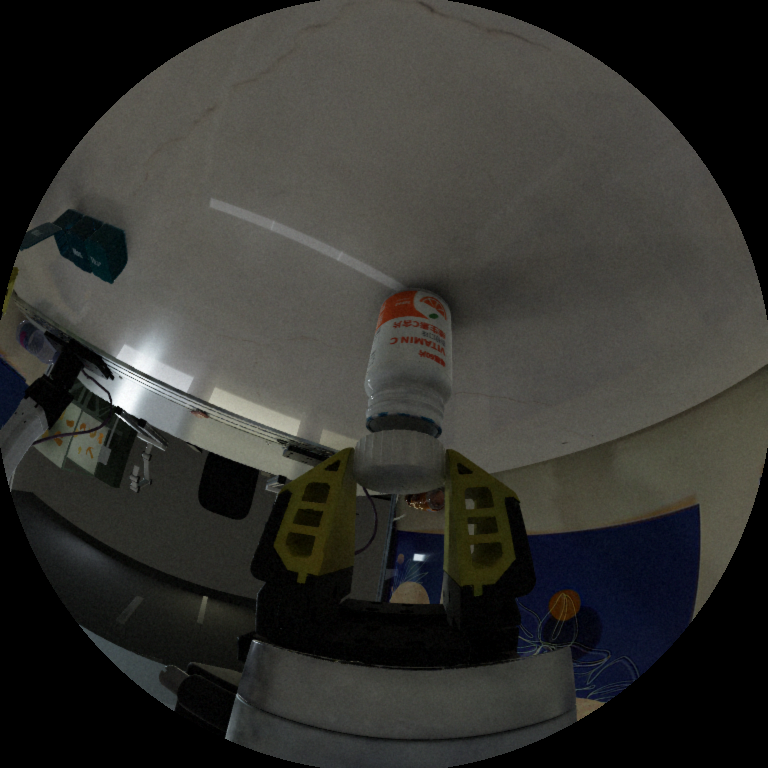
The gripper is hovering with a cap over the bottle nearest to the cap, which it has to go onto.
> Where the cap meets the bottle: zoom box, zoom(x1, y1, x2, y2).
zoom(320, 380, 490, 550)
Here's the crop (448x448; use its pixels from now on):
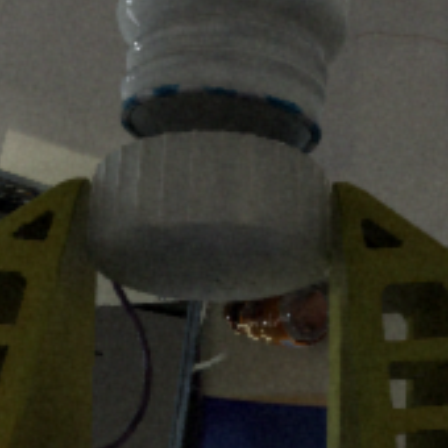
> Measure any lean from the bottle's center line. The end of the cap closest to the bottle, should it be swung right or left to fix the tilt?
It should be swung right.
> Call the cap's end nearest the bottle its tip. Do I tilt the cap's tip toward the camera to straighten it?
Yes.
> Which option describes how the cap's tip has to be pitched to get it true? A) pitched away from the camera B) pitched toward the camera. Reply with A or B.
B
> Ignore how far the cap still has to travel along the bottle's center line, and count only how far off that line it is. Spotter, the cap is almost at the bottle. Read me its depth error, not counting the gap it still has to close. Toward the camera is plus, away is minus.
-6 mm
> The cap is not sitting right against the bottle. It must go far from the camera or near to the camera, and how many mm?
Near to the camera, by 6 mm.
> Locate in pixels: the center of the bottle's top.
(219, 133)
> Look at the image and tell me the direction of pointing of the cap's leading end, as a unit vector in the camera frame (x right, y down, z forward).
[0.06, -0.76, 0.64]
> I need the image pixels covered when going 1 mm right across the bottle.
5.7
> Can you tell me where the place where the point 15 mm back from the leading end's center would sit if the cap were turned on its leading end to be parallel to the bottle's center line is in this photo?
(200, 270)
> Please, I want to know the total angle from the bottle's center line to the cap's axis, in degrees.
10°
